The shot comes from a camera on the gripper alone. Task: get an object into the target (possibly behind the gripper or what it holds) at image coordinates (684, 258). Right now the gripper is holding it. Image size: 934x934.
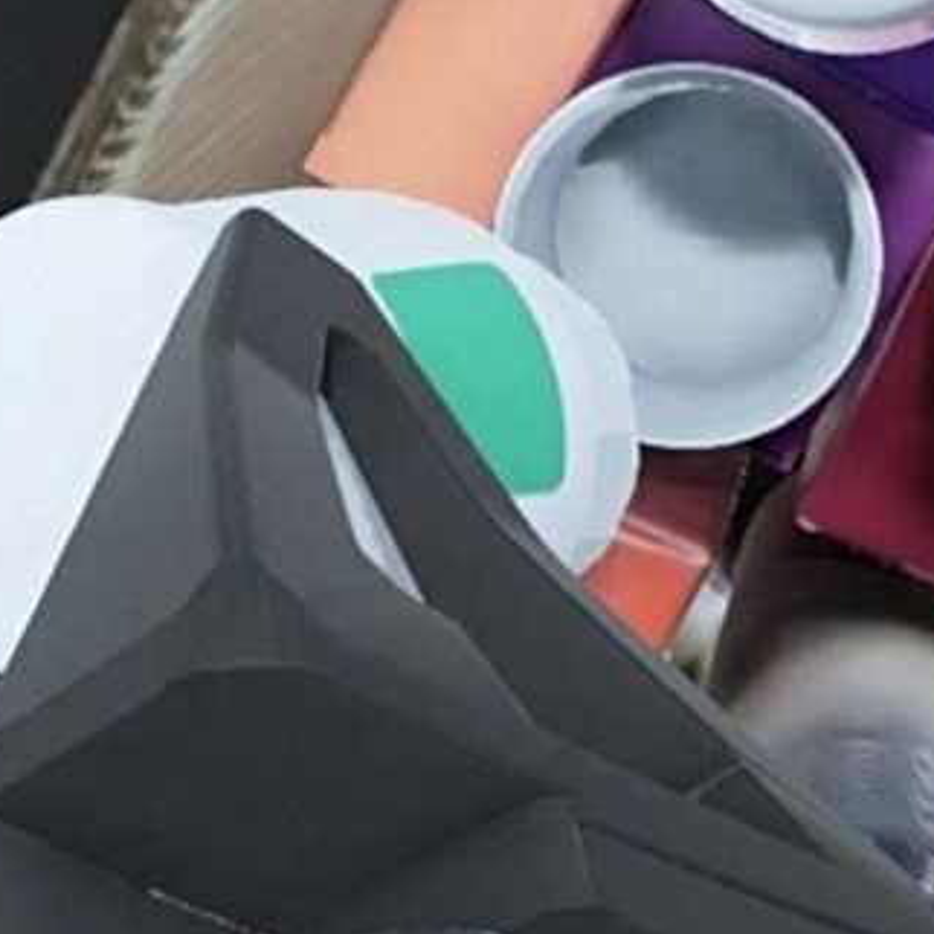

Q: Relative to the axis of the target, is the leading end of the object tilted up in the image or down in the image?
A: down

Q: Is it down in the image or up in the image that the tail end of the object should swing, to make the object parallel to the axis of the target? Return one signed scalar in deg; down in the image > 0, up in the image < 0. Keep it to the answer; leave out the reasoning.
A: +11

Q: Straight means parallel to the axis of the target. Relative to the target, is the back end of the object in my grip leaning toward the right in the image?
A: No

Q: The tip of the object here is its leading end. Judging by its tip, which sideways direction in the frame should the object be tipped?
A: Left

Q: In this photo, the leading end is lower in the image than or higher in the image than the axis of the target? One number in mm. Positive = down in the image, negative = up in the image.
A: +16.5

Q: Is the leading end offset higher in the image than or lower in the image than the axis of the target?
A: lower

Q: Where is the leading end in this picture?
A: [463, 433]

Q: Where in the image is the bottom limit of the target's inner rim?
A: [681, 430]

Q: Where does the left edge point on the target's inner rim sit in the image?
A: [509, 254]

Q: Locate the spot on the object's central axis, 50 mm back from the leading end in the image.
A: [213, 447]

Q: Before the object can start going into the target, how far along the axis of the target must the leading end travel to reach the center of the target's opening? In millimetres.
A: Unclear when looking along the axis: roughly 22 to 48 mm. A side view would help.

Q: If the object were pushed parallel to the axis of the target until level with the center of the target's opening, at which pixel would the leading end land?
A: [528, 370]
